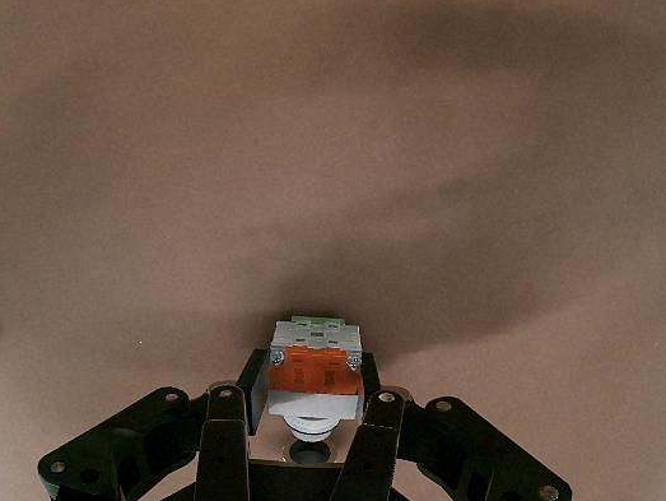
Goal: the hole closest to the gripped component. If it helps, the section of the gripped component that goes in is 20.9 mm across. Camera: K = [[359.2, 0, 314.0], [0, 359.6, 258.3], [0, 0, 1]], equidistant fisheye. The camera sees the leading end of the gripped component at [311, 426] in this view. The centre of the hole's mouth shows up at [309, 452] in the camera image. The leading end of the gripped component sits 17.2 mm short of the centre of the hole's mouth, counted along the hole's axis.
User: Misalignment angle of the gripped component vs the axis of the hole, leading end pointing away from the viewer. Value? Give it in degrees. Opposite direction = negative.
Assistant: 4

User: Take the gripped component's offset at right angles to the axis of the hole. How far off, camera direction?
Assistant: 1.8 mm too far from the camera.

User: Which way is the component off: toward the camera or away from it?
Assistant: Away from the camera, 1.8 mm.

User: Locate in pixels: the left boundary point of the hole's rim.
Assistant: [289, 450]

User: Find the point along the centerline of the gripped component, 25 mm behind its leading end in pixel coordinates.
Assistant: [313, 389]

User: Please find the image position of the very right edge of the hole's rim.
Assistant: [330, 452]

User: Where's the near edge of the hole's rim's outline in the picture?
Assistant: [309, 467]

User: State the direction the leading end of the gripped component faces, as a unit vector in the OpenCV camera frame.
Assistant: [-0.05, 0.93, 0.36]

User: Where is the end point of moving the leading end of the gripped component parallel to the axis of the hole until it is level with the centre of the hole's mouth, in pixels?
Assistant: [310, 449]
